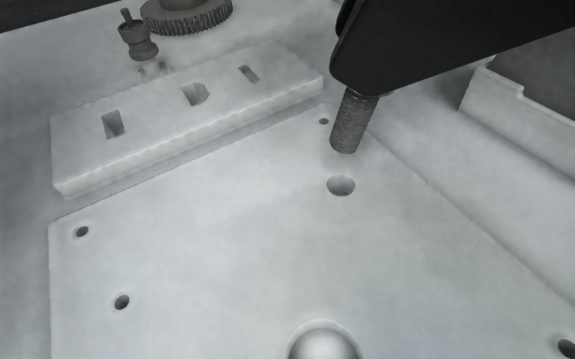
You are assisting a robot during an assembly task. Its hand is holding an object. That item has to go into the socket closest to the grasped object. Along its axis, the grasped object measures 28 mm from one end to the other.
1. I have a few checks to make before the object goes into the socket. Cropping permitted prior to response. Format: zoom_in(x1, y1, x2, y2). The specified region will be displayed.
zoom_in(270, 60, 440, 230)
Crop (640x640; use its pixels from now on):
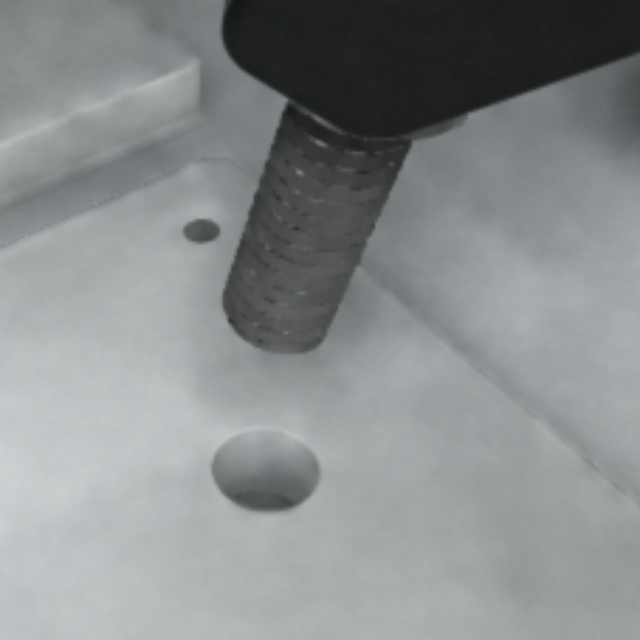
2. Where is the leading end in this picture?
(273, 314)
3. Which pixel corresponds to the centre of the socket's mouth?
(265, 467)
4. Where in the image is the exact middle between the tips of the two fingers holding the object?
(313, 28)
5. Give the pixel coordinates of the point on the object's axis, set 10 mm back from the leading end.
(314, 210)
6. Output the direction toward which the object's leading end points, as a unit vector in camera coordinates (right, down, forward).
[-0.12, 0.60, 0.79]
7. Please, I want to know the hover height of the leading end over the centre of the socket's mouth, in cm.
1.74
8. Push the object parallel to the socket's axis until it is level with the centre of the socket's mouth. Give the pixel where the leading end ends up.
(262, 461)
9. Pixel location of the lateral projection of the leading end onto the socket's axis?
(277, 321)
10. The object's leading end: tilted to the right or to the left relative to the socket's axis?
Left
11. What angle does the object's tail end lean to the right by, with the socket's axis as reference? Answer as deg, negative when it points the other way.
12
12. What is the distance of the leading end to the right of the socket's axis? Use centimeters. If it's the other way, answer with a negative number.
-0.03
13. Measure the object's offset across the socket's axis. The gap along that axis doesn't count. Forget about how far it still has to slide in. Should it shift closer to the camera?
Yes
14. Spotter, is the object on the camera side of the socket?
No
